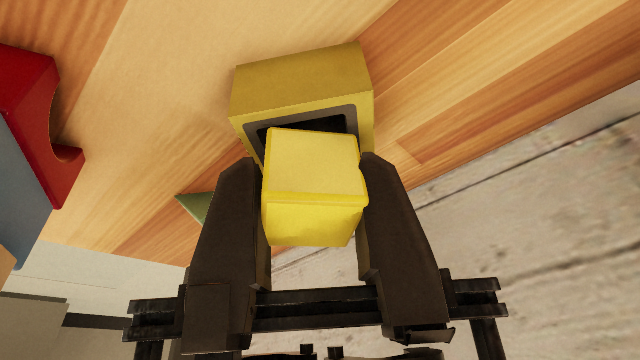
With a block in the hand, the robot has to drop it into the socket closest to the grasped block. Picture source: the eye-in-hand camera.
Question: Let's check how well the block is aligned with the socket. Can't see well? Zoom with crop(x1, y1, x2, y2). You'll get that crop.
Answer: crop(200, 50, 420, 270)
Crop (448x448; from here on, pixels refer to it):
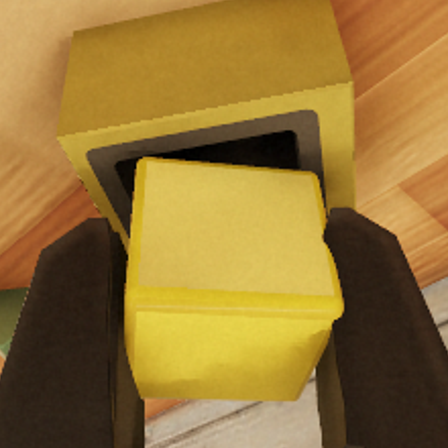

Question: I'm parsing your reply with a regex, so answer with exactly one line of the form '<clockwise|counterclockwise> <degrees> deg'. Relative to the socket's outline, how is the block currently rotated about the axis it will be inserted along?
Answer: clockwise 19 deg

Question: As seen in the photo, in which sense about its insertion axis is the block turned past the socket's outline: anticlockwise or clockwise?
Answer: clockwise

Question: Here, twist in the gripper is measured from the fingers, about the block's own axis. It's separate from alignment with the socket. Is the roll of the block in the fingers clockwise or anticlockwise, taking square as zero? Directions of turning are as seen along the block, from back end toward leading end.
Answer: clockwise

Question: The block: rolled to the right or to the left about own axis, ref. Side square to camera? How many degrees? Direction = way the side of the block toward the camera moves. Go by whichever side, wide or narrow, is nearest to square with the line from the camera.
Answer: right, 9°

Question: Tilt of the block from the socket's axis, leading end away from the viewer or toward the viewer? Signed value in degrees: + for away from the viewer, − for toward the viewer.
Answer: 3

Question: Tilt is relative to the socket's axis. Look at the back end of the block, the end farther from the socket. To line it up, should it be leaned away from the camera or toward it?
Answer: Away

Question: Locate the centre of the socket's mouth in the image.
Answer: x=220, y=204

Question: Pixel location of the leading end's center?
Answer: x=219, y=219

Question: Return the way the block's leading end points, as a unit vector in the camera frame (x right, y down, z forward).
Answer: [-0.06, -0.77, 0.63]

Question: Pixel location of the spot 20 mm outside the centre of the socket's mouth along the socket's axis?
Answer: x=227, y=296

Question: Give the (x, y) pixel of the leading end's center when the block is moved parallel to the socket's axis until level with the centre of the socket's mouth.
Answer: x=218, y=206

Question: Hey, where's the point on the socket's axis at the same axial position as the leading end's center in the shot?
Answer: x=221, y=217

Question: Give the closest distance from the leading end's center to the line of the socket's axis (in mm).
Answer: 0.6 mm
